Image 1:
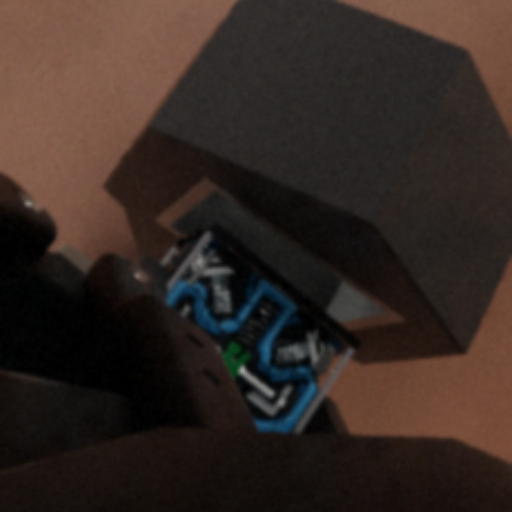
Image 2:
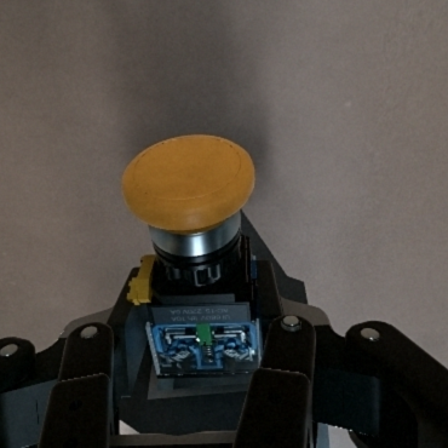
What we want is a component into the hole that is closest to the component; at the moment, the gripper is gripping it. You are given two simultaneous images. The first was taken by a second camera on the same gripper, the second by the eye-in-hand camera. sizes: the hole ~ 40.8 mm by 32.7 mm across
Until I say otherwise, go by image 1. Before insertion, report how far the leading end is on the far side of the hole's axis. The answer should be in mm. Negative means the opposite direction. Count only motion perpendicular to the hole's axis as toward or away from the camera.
-3.0

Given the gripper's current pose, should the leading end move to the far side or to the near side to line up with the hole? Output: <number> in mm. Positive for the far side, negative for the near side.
3.0

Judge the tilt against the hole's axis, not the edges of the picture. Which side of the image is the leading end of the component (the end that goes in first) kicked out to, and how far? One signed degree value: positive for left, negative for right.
-5°

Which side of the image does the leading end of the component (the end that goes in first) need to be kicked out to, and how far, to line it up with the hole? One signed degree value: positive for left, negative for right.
5°

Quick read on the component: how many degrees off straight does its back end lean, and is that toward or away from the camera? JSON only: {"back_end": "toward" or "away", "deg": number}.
{"back_end": "away", "deg": 3}

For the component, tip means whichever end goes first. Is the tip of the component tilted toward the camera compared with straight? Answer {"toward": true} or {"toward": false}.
{"toward": true}

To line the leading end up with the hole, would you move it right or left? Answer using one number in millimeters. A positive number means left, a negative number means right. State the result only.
0.9

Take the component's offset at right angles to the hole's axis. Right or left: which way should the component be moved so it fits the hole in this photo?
left
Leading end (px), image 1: [265, 287]
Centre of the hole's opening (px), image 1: [272, 266]
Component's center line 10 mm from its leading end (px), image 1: [236, 327]
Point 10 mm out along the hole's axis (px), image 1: [248, 307]
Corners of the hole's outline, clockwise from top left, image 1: [169, 225], [215, 190], [388, 312], [317, 327]
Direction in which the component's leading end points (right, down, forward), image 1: [0.54, -0.79, 0.28]
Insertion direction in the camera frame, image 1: [0.45, -0.83, 0.32]
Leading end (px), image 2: [211, 339]
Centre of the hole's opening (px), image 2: [214, 339]
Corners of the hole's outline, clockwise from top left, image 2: [167, 305], [264, 295], [272, 380], [156, 390]
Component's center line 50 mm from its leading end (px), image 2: [197, 235]
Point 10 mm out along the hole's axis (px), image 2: [210, 323]
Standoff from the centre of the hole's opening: 5.5 mm
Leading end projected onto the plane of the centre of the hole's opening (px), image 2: [214, 347]
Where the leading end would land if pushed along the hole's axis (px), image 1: [278, 264]

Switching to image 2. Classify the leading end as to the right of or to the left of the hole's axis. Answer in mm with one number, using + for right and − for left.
-1.0
